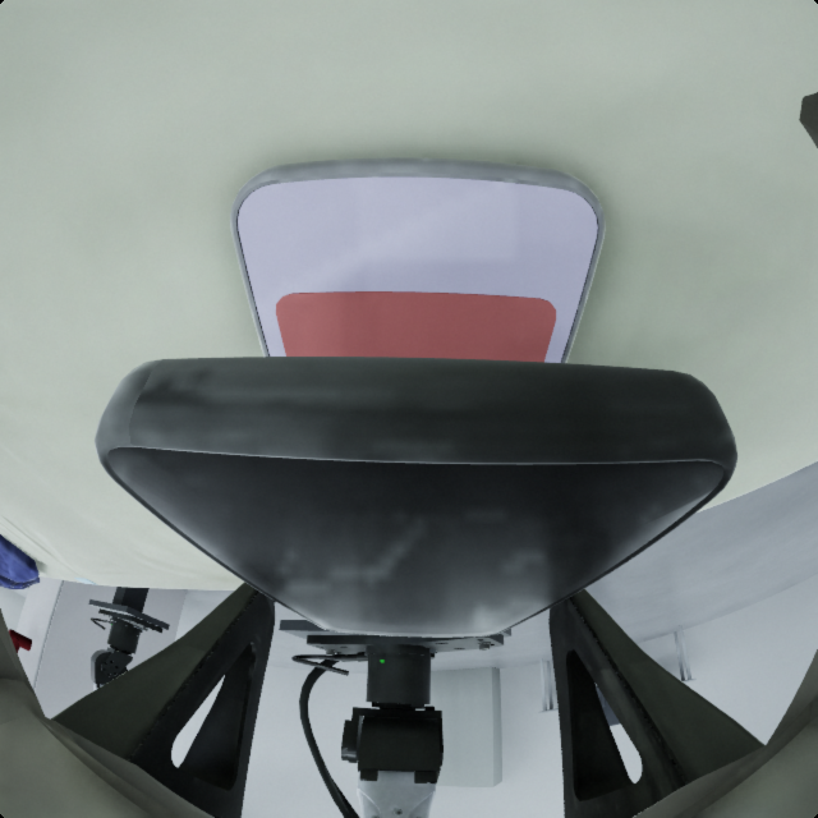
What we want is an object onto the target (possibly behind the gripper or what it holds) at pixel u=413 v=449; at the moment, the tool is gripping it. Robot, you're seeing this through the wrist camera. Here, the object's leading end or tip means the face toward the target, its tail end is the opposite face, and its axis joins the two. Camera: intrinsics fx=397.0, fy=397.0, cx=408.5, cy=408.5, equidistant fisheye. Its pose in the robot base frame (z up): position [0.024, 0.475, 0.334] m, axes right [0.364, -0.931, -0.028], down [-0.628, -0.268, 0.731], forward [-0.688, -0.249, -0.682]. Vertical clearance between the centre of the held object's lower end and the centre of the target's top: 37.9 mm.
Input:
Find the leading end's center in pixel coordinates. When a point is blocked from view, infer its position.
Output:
(412, 571)

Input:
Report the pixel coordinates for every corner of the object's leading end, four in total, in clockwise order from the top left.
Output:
(98, 354), (737, 369), (495, 612), (328, 608)

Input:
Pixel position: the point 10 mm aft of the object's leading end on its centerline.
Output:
(411, 608)

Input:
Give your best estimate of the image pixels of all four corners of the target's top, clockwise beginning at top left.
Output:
(216, 181), (620, 188), (491, 552), (330, 547)

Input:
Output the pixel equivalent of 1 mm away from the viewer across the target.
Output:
2.0

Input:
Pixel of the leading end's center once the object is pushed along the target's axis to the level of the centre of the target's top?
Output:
(415, 455)

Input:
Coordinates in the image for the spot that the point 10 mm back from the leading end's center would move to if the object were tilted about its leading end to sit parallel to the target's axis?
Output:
(412, 607)

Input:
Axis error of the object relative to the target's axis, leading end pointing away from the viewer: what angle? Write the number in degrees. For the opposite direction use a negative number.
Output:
-5

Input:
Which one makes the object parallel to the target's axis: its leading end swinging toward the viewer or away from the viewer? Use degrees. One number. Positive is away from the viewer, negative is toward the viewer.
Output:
5

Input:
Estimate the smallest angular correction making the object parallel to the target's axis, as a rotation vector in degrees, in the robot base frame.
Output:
[-2, 5, 0]

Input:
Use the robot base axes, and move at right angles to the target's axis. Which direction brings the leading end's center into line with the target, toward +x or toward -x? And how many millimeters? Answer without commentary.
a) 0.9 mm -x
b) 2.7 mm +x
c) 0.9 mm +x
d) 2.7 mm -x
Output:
b

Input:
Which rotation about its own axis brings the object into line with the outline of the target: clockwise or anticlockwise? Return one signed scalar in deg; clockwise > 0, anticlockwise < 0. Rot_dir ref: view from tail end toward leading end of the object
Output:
0

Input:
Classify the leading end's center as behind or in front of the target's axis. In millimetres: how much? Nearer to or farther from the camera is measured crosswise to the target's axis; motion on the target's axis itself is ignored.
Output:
3.2 mm behind

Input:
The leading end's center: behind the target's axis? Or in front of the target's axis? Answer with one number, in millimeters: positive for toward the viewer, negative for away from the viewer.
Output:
-3.2

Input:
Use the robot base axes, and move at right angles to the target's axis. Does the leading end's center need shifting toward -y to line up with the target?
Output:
No
